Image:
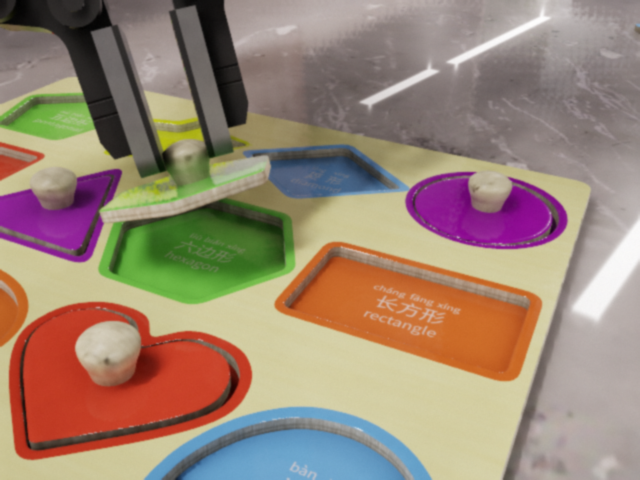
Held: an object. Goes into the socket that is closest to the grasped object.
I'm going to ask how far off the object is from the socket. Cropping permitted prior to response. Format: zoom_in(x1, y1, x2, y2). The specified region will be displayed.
zoom_in(20, 40, 410, 430)
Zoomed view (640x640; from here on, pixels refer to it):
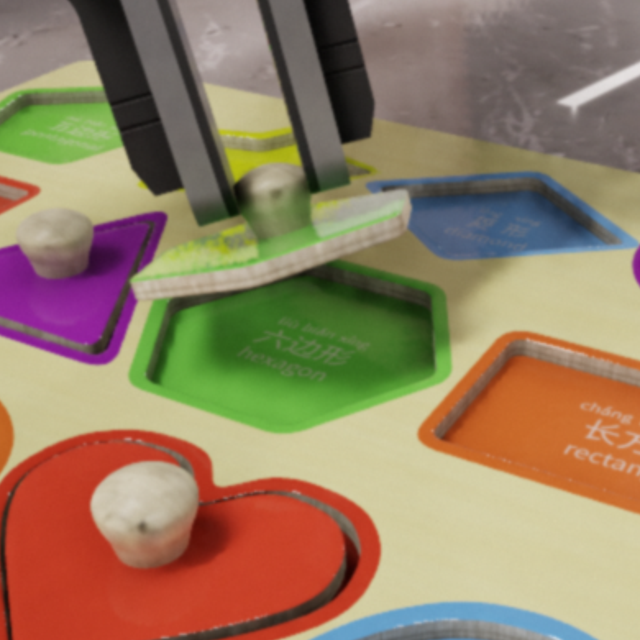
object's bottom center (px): (281, 252)
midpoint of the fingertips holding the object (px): (262, 156)
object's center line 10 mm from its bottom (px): (264, 194)
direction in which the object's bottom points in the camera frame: [0.24, 0.93, 0.27]
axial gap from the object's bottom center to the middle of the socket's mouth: 13.8 mm
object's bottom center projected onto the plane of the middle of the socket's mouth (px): (287, 322)
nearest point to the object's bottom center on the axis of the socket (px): (292, 260)
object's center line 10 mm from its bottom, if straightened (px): (277, 197)
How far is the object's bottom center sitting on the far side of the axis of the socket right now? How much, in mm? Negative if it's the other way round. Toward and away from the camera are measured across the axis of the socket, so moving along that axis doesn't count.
3.3
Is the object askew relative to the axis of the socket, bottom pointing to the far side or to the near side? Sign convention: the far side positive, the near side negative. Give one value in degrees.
-18.1
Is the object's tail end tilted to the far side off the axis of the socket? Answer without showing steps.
yes
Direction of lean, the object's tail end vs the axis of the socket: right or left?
left
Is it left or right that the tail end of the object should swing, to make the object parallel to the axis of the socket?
right
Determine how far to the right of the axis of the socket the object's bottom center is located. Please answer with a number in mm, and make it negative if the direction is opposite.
-1.6
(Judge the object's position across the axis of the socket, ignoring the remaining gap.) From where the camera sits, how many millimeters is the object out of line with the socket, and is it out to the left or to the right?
1.6 mm, to the left
